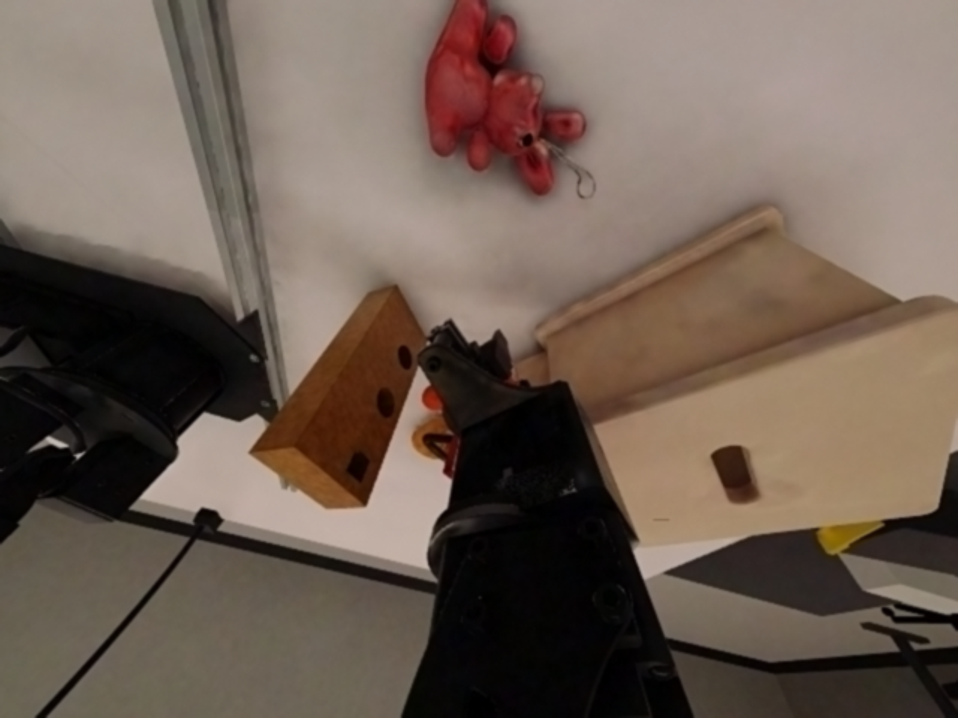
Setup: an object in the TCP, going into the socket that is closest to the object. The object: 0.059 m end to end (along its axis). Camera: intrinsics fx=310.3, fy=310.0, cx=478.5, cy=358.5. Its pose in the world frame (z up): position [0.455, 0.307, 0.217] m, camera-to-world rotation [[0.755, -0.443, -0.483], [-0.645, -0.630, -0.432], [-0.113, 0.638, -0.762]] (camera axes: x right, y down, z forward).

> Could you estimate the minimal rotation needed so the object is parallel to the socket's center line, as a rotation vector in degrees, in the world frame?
[-2, -6, -6]
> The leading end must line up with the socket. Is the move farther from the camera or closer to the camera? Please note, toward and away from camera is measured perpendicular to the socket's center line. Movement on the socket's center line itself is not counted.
Closer
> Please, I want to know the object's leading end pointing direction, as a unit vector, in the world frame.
[-0.96, 0.26, 0.11]
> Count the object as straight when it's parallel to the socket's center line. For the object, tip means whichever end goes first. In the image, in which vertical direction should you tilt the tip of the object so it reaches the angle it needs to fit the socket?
Up
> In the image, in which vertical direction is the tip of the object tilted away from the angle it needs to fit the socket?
Down
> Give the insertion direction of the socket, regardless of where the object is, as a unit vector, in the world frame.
[-0.93, 0.37, 0.00]
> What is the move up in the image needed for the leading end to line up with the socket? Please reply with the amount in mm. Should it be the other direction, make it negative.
3
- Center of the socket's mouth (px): (385, 402)
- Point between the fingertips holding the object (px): (498, 369)
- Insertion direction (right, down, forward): [-0.94, 0.18, 0.29]
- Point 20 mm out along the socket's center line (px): (413, 398)
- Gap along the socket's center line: 25 mm
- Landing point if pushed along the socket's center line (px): (389, 406)
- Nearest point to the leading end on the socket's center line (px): (420, 396)
